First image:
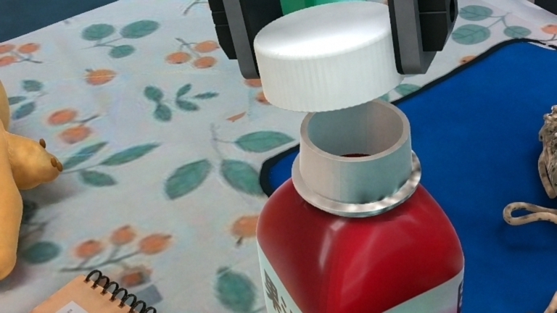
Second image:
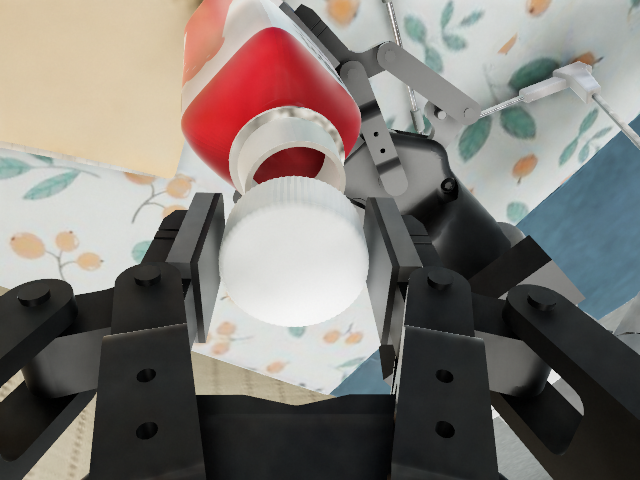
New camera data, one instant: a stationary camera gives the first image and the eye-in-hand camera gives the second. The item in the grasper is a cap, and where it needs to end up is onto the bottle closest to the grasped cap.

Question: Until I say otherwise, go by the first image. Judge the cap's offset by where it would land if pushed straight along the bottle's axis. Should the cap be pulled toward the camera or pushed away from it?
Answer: pushed

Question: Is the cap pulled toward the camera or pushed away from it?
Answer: pulled

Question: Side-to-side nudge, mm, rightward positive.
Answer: 5.4 mm

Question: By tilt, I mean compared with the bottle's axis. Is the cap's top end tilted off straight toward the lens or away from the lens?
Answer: Away from the lens, 11 degrees.

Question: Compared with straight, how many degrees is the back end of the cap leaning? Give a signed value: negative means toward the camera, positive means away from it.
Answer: +11°

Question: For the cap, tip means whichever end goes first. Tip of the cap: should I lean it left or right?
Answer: Left.

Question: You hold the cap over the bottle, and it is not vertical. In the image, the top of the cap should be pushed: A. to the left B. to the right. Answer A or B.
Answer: B

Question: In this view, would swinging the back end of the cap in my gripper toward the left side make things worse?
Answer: Yes
